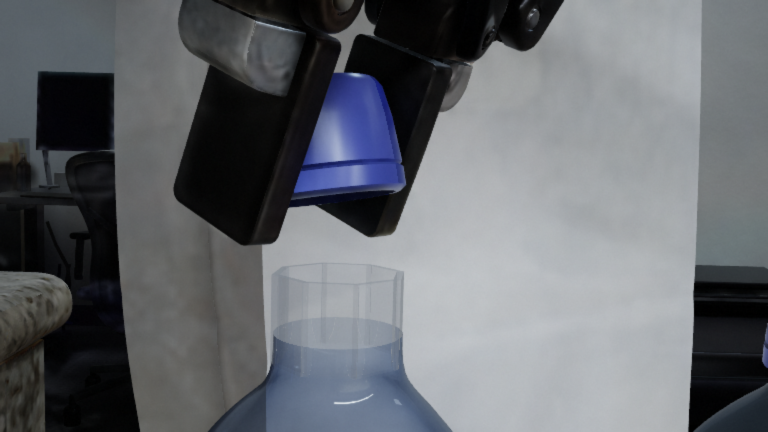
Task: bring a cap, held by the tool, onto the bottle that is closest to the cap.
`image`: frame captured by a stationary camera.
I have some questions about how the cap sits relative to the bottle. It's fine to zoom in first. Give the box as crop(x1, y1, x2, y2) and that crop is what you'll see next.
crop(210, 80, 470, 340)
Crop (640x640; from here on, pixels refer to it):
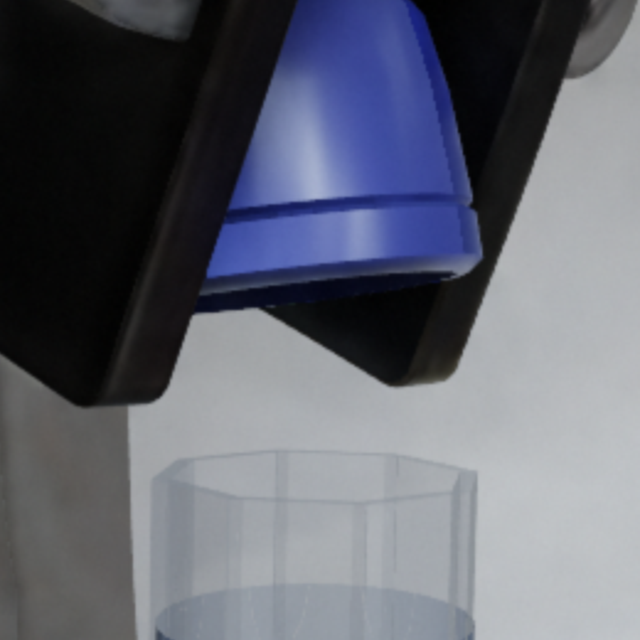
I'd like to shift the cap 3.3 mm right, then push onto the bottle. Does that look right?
No. Swing the cap's top 8 degrees right and 8 degrees towards the camera, pivoting on its leading end. Then make that move, and slide it straight on.
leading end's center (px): (280, 295)
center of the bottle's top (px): (319, 474)
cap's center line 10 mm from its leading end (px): (265, 167)
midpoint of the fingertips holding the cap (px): (194, 342)
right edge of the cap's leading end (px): (483, 271)
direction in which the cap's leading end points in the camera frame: [0.12, 0.99, -0.03]
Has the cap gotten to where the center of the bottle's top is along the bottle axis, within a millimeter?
no
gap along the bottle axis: 14.0 mm
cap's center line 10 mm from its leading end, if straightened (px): (283, 165)
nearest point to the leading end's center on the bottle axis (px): (323, 295)
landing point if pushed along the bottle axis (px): (277, 475)
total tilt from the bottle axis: 11 degrees
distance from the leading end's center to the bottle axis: 3.4 mm
